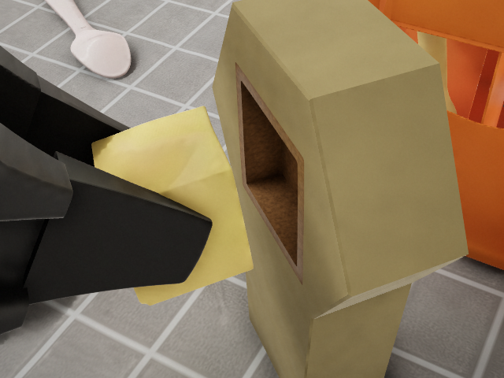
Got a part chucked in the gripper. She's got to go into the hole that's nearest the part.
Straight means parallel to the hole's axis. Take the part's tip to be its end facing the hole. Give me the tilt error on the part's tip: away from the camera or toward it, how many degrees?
Toward the camera, 10.2°

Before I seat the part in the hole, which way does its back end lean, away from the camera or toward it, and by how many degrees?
Away from the camera, by 10.2 degrees.

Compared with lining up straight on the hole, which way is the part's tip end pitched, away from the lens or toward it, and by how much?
Toward the lens, 10.2°
